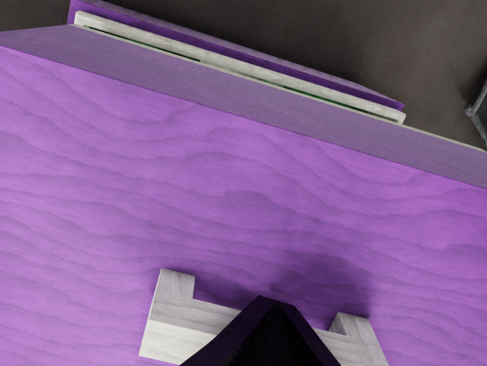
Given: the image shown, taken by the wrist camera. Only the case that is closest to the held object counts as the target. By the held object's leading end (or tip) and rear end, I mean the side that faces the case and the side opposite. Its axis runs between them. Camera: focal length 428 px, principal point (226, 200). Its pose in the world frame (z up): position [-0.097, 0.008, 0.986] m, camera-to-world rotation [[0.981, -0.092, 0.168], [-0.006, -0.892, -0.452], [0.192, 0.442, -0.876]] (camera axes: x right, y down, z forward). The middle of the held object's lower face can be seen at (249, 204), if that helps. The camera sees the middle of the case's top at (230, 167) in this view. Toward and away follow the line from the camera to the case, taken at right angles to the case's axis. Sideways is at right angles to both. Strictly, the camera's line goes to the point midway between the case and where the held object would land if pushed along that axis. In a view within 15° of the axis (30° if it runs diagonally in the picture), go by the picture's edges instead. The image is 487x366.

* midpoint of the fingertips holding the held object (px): (260, 323)
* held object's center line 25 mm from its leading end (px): (252, 230)
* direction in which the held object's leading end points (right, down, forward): [0.00, -0.41, 0.91]
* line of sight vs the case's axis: 25°
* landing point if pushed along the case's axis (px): (236, 178)
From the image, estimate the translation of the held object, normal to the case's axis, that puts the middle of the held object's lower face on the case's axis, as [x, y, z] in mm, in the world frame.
[-3.0, 6.7, 0.0]
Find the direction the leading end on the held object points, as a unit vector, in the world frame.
[0.19, -0.05, -0.98]
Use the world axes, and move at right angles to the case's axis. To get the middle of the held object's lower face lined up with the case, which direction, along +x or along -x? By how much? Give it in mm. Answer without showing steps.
3 mm -x
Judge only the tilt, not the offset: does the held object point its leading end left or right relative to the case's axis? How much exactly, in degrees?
9° right
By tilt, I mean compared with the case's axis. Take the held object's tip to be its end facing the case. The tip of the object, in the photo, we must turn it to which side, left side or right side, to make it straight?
left
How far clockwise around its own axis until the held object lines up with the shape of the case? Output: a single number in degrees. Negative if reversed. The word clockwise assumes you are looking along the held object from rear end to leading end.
1
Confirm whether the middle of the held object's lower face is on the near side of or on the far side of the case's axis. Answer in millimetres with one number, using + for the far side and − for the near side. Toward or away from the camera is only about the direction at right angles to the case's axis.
7
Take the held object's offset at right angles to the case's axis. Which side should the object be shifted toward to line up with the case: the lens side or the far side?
the lens side
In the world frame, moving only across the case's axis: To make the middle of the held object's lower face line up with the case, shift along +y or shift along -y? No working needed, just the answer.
+y
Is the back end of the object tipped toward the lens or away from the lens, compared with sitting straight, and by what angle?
Toward the lens, 7°
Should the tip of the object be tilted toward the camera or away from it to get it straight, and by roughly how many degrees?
Toward the camera, 7°
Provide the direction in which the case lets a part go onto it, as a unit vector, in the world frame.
[0.00, 0.00, -1.00]
